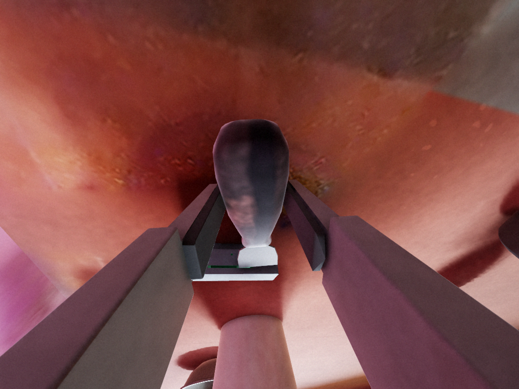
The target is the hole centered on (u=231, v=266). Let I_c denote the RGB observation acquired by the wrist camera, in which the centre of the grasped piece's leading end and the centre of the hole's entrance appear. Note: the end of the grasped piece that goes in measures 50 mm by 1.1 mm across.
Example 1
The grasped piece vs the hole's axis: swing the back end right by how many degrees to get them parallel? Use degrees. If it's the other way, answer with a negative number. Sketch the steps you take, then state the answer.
Leading end at [258, 265]
50 mm back along its center line: [257, 254]
If it were straight, that would be at [266, 250]
The difference has a component of 7.5 px left
At about 0.97 px/mm, that's 7.5 / 0.97 = 7.7 mm
Its back end leans asin(7.7 / 50) = 9° that way, so its leading end points right
Answer: 9
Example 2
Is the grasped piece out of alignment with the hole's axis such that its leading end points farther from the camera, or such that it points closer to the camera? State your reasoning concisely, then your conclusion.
If it were straight, the grasped piece would be seen about 20° from end-on
It's seen about 12° from end-on
Its back end leans 20 - 12 = 8° closer to the camera, so its leading end points farther from the camera
Answer: farther
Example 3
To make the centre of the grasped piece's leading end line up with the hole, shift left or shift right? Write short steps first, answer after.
Leading end at [258, 265], hole at [231, 266]
Gap along the axis ≈ 7.2 mm
Pushed straight in, it lands at [257, 267]
Its miss has a component of 25.0 px right
Scale that way ≈ 0.77 px/mm
Offset = 25.0 / 0.77 = 32.5 mm
Answer: left
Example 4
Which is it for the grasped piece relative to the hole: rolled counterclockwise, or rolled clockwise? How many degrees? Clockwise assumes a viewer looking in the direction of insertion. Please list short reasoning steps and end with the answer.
Across its leading end, its midline runs from [238, 267] to [277, 264]
Matched to the hole, that would run from [238, 266] to [277, 264]
So it's rolled about 2° counterclockwise
Answer: counterclockwise, 2°
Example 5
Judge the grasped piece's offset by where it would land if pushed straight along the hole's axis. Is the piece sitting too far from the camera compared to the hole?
Yes
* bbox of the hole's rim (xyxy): [210, 265, 251, 267]
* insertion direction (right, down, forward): [-0.18, 0.65, 0.74]
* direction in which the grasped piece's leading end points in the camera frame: [0.01, 0.59, 0.81]
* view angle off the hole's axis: 17°
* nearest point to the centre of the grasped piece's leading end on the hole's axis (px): [231, 264]
